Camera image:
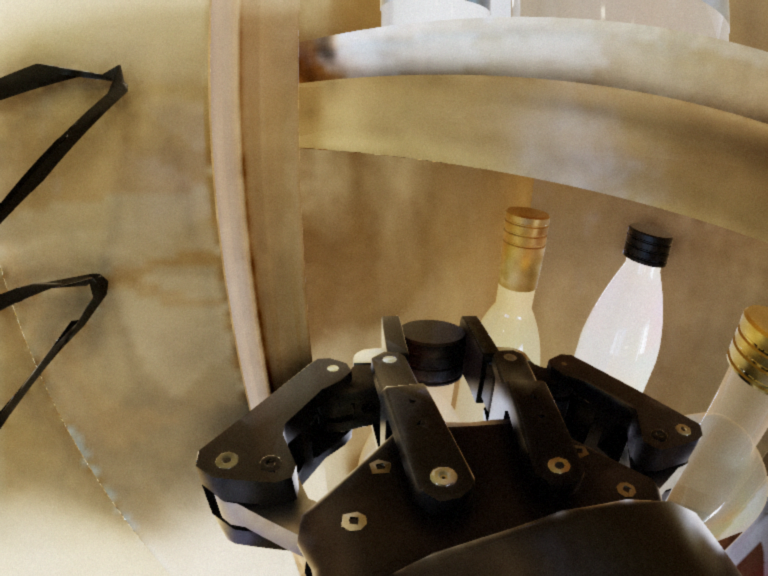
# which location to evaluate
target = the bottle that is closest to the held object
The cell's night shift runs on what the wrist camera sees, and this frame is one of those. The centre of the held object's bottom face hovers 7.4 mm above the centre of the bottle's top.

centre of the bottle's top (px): (427, 378)
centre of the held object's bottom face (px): (429, 370)
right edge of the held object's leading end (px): (463, 372)
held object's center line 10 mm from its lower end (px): (430, 350)
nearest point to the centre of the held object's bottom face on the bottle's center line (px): (428, 365)
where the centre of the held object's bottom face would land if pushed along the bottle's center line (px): (427, 383)
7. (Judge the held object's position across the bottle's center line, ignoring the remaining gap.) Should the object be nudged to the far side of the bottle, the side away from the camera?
Yes
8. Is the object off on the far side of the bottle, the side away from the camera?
No
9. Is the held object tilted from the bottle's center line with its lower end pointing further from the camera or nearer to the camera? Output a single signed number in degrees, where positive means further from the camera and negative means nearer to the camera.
-10
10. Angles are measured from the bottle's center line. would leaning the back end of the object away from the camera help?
no
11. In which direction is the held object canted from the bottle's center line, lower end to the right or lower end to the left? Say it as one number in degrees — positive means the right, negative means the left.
2
